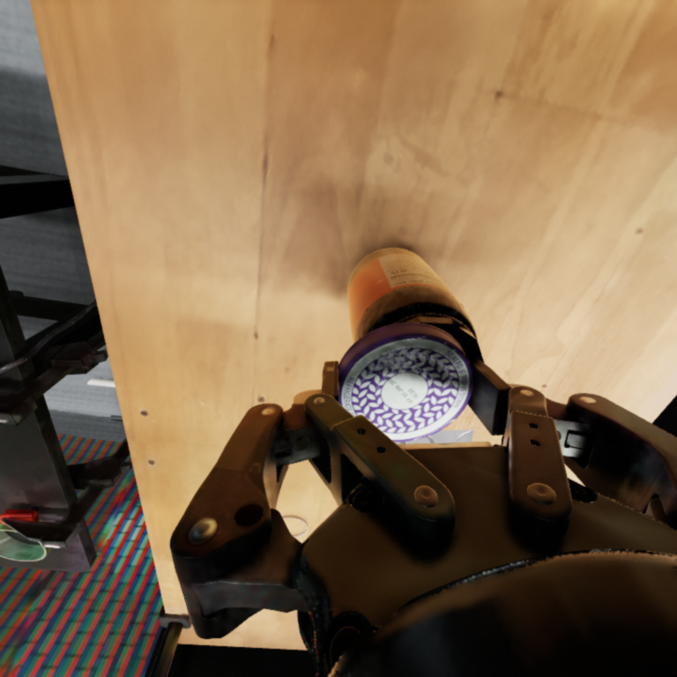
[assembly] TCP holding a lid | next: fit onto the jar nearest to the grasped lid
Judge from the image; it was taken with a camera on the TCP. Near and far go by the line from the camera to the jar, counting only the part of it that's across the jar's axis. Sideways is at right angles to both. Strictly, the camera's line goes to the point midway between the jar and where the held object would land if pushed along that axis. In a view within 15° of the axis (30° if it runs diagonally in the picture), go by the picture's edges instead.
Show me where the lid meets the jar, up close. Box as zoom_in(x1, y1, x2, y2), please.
zoom_in(260, 210, 540, 490)
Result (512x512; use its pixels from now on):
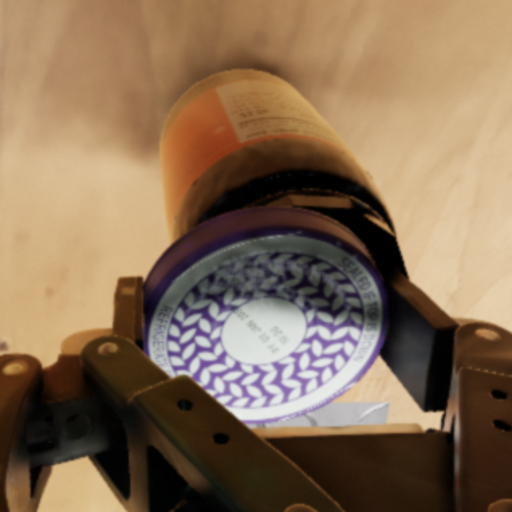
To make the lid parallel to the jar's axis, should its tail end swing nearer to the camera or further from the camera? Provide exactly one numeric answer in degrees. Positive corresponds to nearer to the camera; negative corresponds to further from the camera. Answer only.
1
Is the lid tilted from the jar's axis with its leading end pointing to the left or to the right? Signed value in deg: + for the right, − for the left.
-1
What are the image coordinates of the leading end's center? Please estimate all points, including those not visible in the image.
[257, 313]
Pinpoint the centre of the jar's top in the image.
[302, 297]
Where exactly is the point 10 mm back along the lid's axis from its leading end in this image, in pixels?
[265, 336]
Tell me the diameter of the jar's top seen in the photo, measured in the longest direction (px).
213 px
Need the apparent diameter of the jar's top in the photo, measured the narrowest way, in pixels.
164 px
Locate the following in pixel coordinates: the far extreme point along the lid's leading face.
[289, 394]
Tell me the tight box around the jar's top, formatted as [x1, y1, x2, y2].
[199, 205, 408, 375]
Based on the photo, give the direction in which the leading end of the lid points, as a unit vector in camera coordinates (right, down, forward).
[-0.03, -0.49, 0.87]
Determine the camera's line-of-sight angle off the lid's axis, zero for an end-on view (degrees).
39°
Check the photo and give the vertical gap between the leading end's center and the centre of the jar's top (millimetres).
7.0 mm
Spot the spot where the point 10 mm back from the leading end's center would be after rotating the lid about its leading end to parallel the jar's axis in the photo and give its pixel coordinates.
[264, 336]
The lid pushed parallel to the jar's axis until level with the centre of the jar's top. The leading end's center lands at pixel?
[253, 298]
